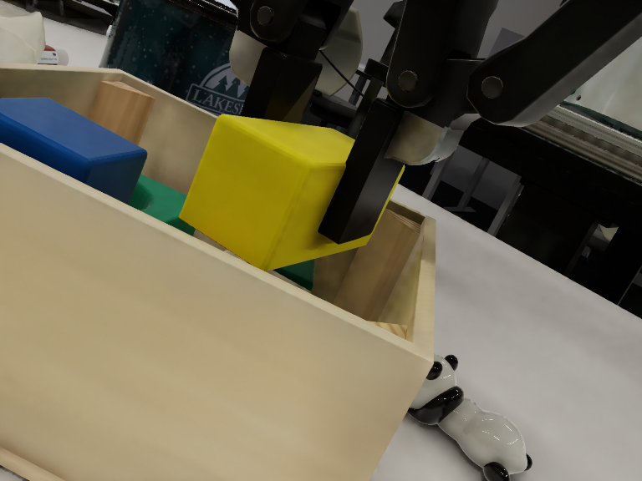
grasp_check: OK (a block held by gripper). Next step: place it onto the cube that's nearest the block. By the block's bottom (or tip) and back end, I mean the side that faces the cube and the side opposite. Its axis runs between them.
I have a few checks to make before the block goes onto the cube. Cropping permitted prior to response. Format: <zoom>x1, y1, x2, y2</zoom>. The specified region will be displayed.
<zoom>170, 120, 470, 420</zoom>
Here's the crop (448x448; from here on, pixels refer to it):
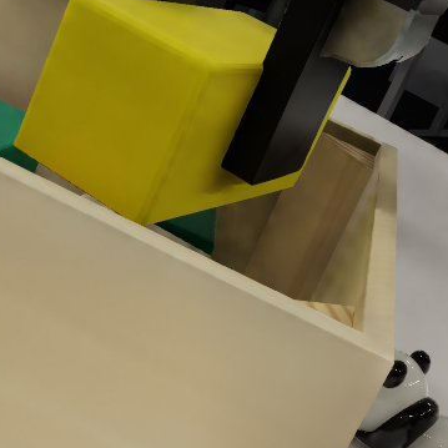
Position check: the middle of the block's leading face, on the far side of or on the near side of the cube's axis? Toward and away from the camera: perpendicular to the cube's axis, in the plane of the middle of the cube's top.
near side
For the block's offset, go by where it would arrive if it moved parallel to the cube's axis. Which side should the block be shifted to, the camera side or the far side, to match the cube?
The far side, 2.8 mm.
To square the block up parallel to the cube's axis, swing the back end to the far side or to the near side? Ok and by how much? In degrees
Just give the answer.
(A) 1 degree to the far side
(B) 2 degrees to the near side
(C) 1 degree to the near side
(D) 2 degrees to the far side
D
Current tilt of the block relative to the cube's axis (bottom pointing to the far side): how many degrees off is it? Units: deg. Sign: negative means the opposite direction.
+2
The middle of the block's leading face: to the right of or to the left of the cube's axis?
right
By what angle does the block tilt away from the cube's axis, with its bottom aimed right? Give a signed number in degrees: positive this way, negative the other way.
+1
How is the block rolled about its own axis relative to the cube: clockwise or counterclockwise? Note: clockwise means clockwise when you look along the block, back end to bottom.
clockwise
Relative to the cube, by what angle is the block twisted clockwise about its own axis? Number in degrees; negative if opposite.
+9
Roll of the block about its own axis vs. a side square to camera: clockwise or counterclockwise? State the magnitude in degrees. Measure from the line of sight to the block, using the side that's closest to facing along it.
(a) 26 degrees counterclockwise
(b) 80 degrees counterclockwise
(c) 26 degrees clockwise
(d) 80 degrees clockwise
c
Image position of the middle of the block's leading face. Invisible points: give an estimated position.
(167, 168)
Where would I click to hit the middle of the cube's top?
(124, 237)
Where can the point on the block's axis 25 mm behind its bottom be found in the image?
(217, 47)
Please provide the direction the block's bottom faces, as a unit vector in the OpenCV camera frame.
[-0.38, 0.87, 0.31]
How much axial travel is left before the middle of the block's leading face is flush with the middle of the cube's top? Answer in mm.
17.2 mm
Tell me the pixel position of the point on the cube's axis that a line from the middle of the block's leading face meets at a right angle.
(157, 159)
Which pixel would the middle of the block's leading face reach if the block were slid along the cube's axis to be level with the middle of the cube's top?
(133, 246)
